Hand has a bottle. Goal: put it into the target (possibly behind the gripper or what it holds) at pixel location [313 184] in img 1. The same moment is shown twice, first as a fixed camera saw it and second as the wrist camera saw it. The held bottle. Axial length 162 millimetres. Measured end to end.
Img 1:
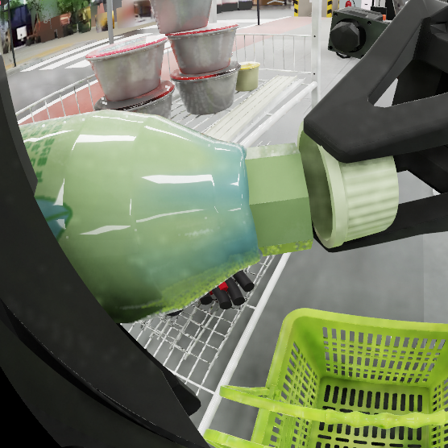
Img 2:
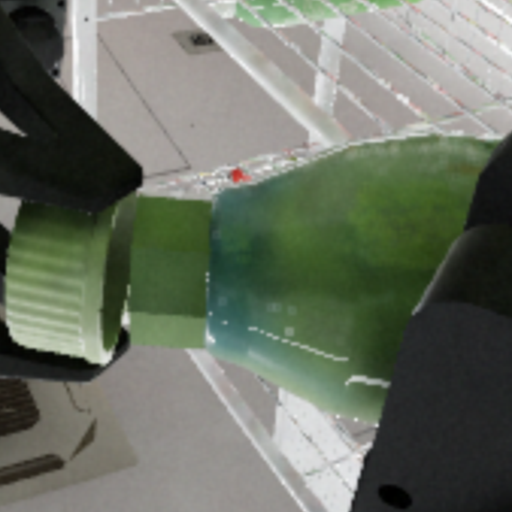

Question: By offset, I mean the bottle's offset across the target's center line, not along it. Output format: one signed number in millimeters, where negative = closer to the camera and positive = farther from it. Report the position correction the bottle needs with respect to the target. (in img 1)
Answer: -1.2
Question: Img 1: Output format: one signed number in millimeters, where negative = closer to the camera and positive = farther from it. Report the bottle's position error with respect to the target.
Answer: 1.2
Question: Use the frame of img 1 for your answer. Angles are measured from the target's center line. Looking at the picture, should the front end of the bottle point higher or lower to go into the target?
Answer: higher
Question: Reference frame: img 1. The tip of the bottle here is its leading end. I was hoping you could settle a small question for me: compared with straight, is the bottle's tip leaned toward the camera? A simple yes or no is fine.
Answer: Yes
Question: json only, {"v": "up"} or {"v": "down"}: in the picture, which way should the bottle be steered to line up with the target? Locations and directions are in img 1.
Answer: {"v": "up"}
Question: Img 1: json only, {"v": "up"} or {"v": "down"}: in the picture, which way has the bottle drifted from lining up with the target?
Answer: {"v": "down"}
